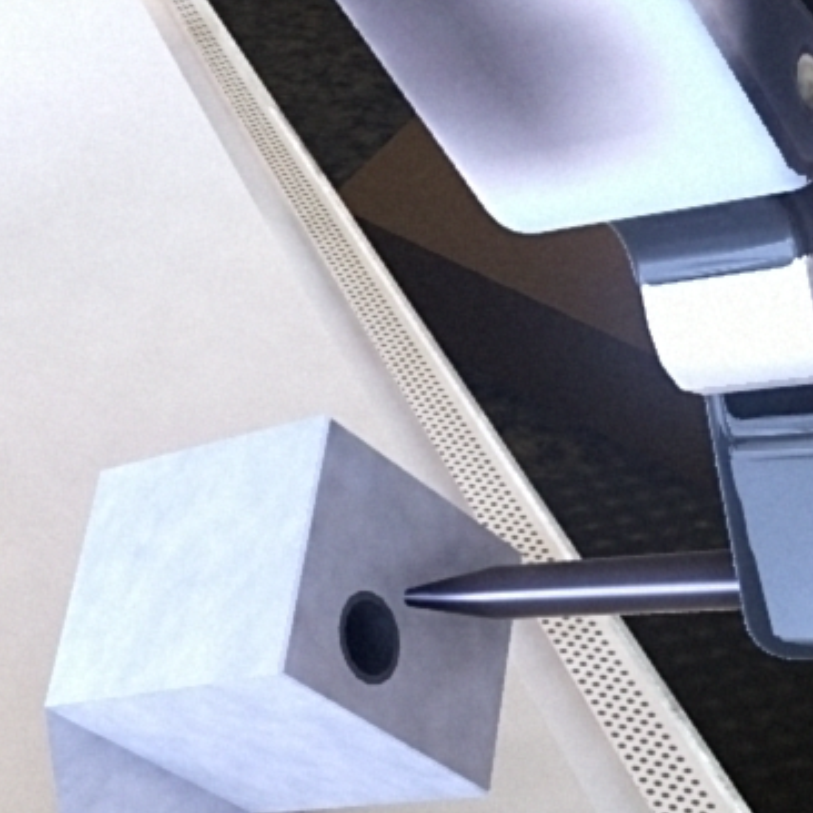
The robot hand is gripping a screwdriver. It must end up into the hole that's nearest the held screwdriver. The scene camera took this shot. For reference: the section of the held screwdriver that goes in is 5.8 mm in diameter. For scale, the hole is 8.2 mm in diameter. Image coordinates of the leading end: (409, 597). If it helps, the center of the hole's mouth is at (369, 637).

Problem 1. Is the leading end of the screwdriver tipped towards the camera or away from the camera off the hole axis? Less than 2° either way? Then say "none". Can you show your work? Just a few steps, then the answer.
If it were straight, the screwdriver would be seen about 52° from end-on
It's seen about 52° from end-on
Its rear end leans 52 - 52 = 0°
Answer: none
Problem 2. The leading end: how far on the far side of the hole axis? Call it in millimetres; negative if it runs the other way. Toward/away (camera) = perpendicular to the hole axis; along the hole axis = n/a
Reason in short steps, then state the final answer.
Leading end at (409, 597), hole at (369, 637)
Gap along the axis ≈ 1.4 mm
Pushed straight in, it lands at (399, 599)
Its miss has a component of 35.5 px away from the camera
Scale that way ≈ 5.73 px/mm
Offset = 35.5 / 5.73 = 6.2 mm
Answer: 6.2
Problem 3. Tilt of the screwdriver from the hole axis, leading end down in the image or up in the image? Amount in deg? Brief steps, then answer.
Leading end at (409, 597)
30 mm back along its center line: (647, 584)
If it were straight, that would be at (646, 558)
The difference has a component of 26.1 px down in the image
At about 10.1 px/mm, that's 26.1 / 10.1 = 2.6 mm
Its rear end leans asin(2.6 / 30) = 5° that way, so its leading end points up in the image
Answer: up, 5°
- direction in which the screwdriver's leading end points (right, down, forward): [-0.70, 0.09, 0.71]
